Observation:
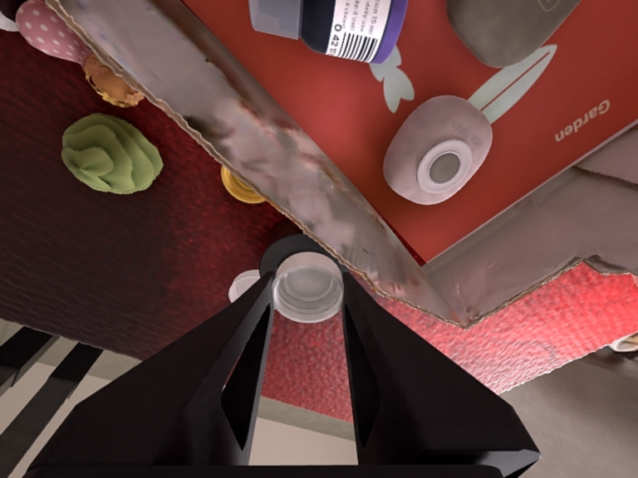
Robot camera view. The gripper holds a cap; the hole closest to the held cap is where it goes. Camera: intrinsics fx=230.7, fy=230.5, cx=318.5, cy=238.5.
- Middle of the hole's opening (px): [304, 271]
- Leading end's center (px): [308, 278]
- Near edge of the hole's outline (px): [303, 248]
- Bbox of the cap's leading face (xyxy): [276, 250, 340, 302]
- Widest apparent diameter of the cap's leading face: 64 px
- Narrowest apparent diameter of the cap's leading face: 52 px
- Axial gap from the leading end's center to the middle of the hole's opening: 31.7 mm
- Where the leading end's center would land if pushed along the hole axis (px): [306, 244]
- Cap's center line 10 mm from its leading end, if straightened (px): [310, 292]
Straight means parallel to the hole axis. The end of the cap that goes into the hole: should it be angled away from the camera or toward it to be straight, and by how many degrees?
Toward the camera, 5°
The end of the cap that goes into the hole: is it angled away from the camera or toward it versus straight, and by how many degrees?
Away from the camera, 5°
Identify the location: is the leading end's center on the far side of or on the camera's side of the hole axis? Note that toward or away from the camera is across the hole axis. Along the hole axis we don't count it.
Camera's side
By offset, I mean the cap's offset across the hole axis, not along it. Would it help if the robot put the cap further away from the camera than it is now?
Yes
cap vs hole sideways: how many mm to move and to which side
2.2 mm, left
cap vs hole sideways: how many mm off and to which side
2.2 mm, right
